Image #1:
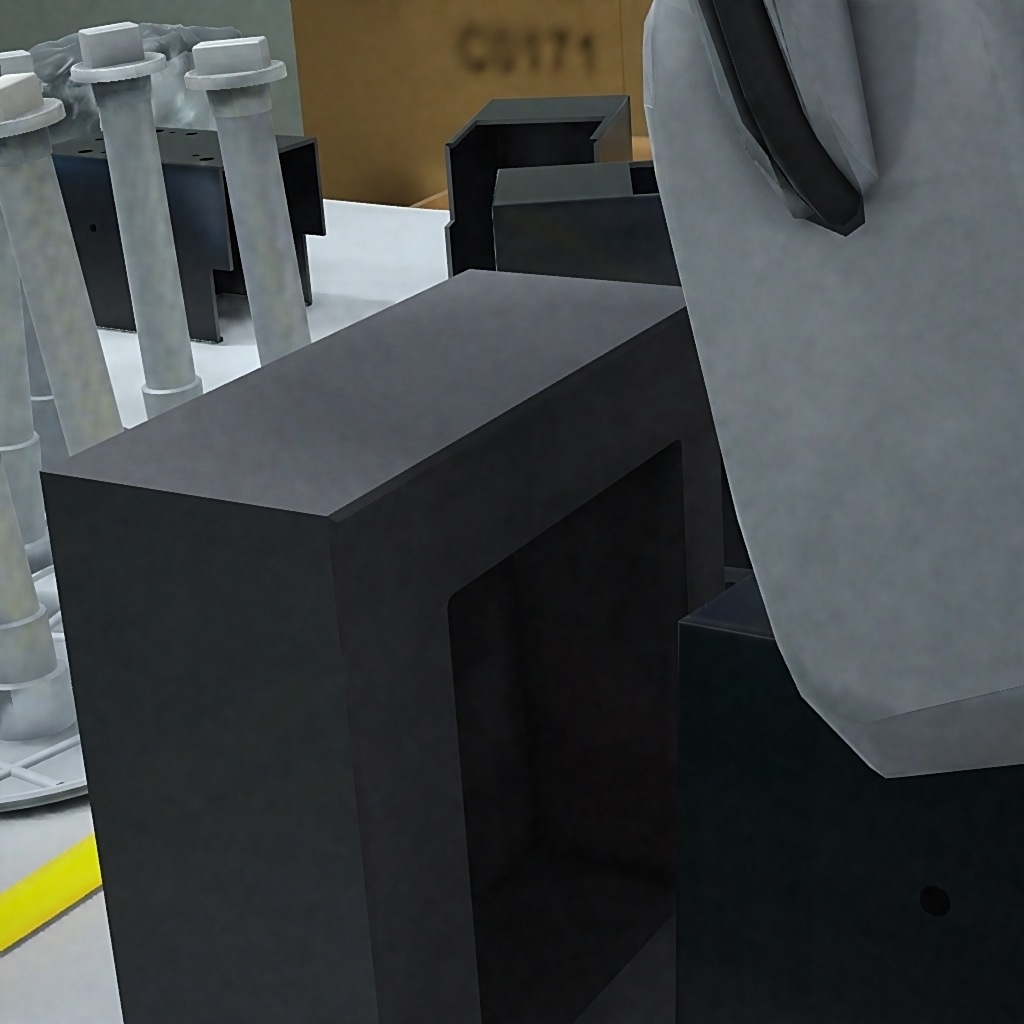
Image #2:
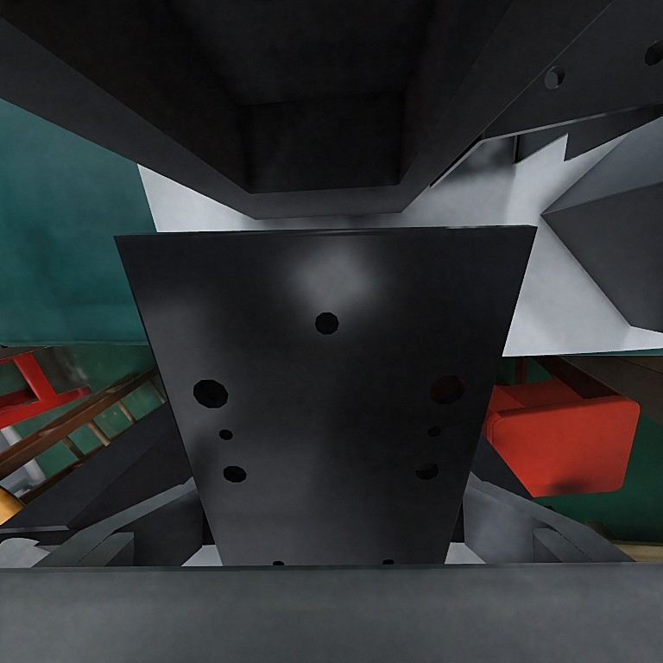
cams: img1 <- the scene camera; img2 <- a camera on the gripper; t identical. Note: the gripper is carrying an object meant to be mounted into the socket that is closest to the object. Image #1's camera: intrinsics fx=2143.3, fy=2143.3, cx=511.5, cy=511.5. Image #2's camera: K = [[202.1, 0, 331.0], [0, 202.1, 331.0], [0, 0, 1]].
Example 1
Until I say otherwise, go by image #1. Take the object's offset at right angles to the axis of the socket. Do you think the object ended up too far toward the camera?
No

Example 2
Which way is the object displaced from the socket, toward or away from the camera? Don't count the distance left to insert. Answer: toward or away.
away

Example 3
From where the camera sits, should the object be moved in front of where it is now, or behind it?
in front

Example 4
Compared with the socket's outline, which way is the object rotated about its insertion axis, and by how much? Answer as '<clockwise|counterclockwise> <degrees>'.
clockwise 5

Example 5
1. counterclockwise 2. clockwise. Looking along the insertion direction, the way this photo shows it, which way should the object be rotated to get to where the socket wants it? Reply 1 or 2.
1
